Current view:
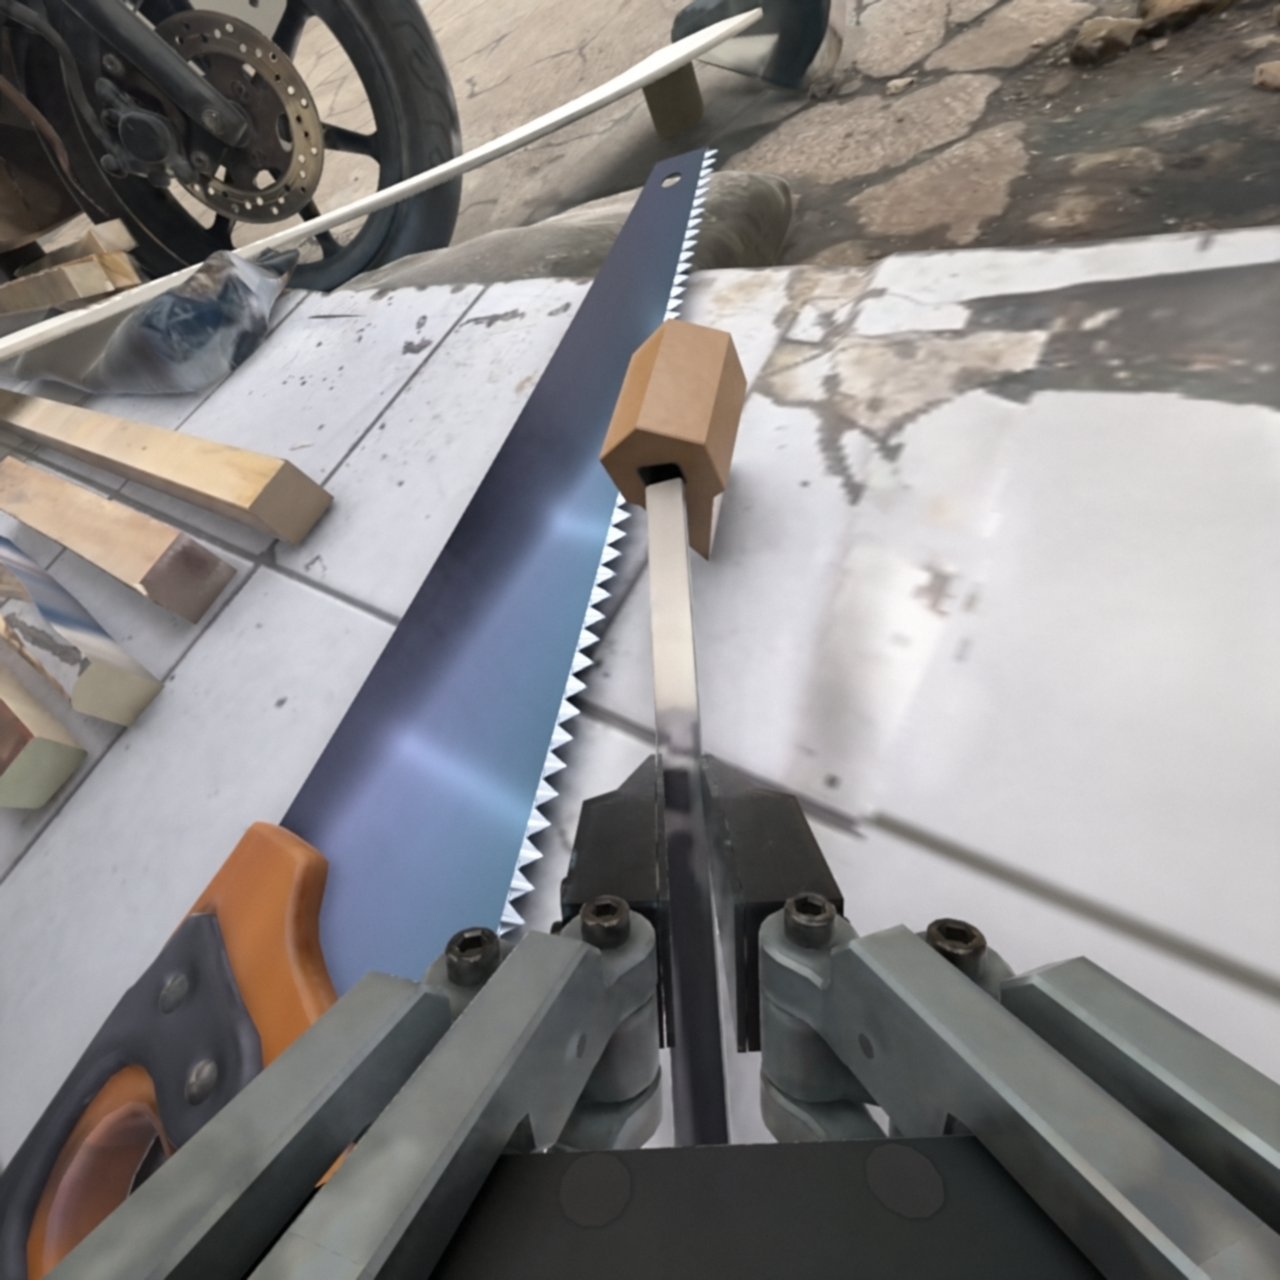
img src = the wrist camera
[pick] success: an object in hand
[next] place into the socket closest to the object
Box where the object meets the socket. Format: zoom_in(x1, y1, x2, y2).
zoom_in(590, 430, 750, 590)
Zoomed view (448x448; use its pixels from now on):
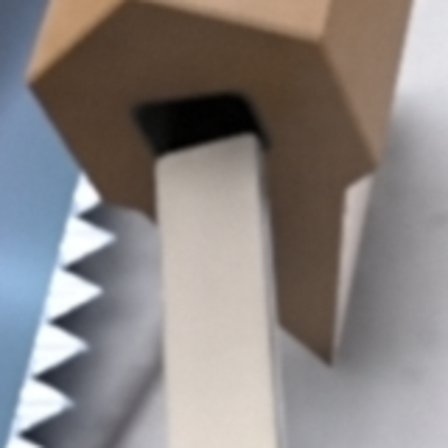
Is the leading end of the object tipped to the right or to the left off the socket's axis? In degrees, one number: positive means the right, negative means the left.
-14
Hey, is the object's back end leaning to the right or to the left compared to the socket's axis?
Right
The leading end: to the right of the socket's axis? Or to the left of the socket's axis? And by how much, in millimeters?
1.7 mm right
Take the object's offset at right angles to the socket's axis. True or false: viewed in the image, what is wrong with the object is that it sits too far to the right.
True
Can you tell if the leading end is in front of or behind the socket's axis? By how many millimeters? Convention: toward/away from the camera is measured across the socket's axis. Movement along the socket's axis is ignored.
0.3 mm in front
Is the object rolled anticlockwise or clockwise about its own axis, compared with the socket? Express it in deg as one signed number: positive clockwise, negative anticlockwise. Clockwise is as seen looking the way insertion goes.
+11
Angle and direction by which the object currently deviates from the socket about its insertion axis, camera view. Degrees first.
11° clockwise
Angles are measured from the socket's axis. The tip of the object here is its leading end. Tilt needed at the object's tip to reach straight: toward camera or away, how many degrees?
Toward, 3°
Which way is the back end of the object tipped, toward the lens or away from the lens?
Toward the lens
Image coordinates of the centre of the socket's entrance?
(201, 128)
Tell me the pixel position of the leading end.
(210, 163)
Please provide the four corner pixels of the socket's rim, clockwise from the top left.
(129, 106), (242, 90), (272, 150), (162, 163)
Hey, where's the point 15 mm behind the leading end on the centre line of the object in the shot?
(218, 294)
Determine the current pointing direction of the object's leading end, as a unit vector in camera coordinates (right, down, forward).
[-0.03, -0.88, 0.47]
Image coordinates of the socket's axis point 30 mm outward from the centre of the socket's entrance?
(131, 392)
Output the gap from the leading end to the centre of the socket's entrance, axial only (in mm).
4.0
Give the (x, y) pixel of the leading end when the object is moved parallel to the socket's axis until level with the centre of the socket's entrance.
(219, 131)
